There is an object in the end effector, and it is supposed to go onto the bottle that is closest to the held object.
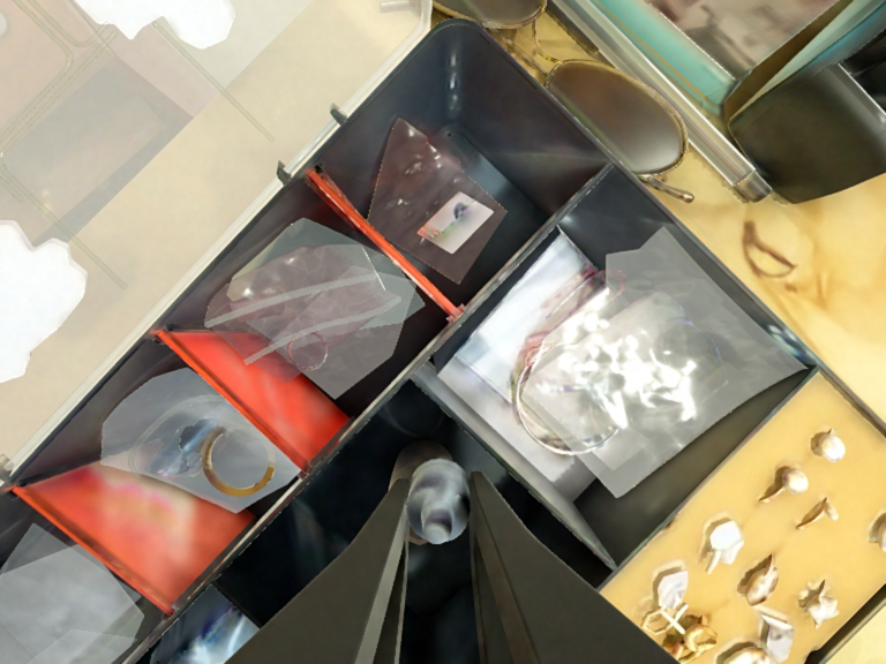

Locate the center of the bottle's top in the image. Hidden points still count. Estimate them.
x=419, y=521
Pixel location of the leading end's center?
x=440, y=488
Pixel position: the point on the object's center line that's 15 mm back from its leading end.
x=438, y=516
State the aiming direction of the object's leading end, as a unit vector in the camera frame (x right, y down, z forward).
[0.02, -0.04, 1.00]
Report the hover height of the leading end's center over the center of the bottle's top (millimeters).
0.9 mm
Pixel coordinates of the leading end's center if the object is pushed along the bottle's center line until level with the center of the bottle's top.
x=440, y=487
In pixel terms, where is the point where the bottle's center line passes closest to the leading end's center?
x=419, y=523
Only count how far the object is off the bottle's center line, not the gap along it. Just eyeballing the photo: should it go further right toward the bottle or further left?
It should go further left.
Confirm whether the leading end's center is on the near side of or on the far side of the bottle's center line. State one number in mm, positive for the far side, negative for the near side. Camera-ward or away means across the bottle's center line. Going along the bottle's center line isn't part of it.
-9.9
